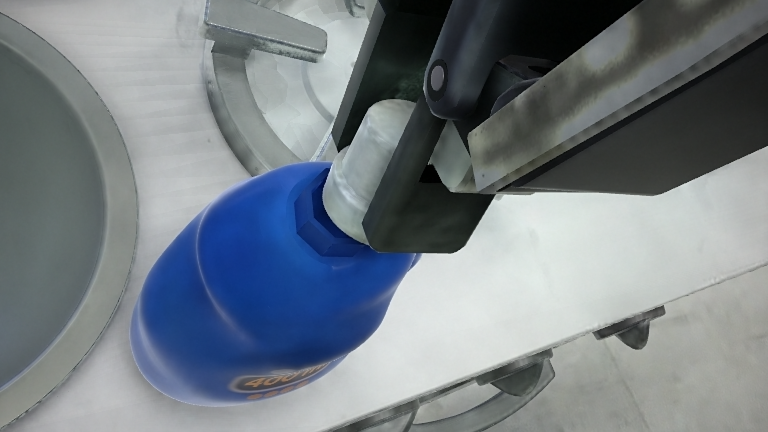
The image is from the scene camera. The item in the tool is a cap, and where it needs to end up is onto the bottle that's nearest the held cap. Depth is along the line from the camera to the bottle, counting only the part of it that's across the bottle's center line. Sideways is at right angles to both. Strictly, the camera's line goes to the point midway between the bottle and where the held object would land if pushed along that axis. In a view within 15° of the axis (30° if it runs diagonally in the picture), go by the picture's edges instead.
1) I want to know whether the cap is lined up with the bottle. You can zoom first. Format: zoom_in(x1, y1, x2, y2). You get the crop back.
zoom_in(260, 70, 500, 310)
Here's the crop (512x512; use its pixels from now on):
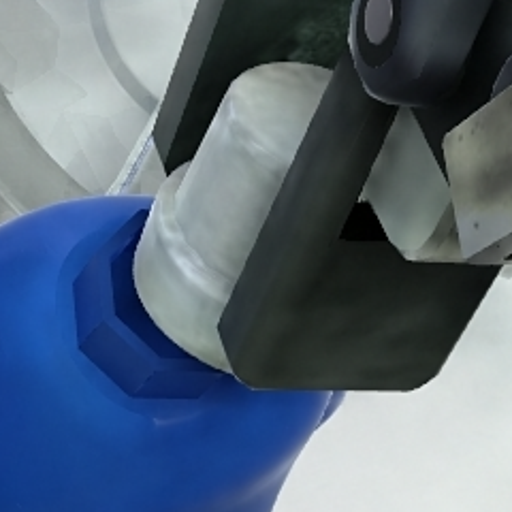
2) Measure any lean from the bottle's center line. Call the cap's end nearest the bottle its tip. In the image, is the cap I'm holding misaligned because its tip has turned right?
Yes
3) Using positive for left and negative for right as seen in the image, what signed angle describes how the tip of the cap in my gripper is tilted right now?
-15°
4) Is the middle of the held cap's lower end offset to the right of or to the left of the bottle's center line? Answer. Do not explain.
Right
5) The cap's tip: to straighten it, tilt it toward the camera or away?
Away, by 16°.
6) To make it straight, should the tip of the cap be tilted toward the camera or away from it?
The tip should be tilted 16° away from the camera.
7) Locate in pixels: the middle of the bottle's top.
(182, 290)
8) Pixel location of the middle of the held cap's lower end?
(248, 295)
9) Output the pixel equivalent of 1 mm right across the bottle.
9.5
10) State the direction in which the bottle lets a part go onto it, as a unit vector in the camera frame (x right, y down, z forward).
[-0.39, 0.38, 0.84]
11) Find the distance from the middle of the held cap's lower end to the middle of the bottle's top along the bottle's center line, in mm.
6 mm
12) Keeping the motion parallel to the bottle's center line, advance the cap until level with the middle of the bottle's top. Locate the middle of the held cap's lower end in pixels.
(225, 318)
